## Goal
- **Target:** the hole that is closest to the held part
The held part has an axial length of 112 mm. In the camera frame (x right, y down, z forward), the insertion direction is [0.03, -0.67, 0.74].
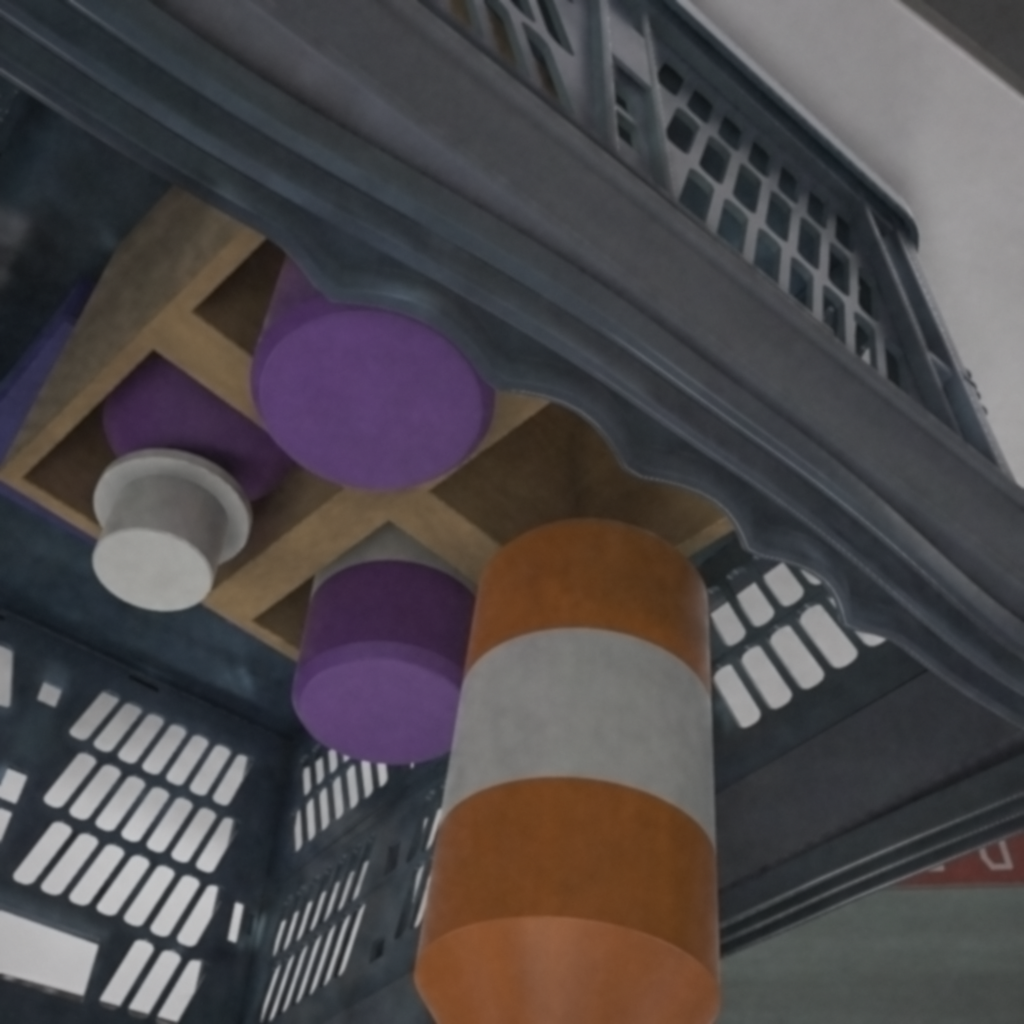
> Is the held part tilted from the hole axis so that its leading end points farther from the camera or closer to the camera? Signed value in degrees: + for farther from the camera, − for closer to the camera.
-1
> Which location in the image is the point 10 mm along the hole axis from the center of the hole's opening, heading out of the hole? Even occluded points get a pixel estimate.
[591, 529]
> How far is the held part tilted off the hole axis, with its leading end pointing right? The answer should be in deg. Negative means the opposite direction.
4
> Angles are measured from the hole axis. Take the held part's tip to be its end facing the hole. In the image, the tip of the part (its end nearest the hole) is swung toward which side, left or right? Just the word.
right
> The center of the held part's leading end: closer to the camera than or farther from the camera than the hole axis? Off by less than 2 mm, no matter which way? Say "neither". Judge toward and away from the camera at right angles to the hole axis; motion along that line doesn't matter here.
closer
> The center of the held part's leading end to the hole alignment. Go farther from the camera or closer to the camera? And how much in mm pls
6.8 mm farther
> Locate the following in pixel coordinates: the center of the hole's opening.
[590, 495]
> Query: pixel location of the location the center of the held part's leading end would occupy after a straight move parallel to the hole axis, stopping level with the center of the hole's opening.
[588, 469]
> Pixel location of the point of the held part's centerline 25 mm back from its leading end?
[584, 706]
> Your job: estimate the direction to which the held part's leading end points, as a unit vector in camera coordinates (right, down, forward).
[0.10, -0.68, 0.73]
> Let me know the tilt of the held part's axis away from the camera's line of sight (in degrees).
47
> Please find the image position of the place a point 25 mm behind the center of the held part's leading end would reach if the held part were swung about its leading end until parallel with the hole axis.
[596, 705]
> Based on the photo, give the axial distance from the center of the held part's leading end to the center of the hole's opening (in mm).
33.4
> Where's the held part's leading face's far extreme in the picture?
[594, 661]
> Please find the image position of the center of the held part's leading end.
[592, 592]
